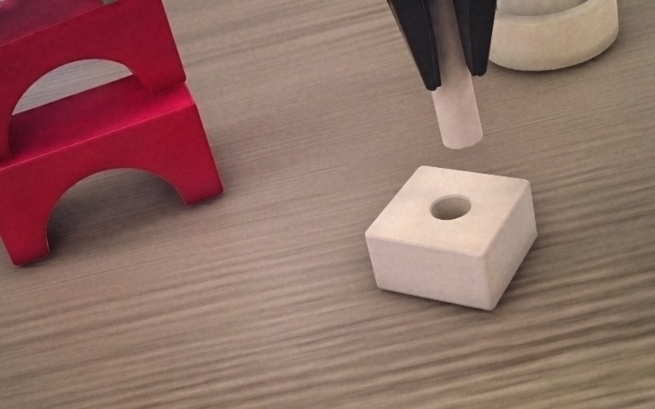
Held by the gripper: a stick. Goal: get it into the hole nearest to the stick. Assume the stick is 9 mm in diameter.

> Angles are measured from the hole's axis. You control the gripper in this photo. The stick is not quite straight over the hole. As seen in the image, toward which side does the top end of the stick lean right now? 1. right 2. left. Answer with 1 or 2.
2

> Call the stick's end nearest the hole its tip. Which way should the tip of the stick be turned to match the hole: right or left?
Left

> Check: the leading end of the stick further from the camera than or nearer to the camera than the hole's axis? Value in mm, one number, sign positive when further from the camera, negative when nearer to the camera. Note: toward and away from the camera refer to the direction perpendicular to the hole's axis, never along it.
0.7

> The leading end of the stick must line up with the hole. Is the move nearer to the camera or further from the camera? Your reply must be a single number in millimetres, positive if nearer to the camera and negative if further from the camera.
0.7

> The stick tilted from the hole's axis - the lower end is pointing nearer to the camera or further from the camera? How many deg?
6° nearer
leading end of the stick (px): [463, 139]
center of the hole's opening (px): [450, 205]
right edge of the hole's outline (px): [470, 202]
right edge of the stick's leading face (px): [483, 135]
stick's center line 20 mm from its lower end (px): [445, 58]
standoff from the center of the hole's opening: 16.6 mm
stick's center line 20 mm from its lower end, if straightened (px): [449, 61]
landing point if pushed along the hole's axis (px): [473, 200]
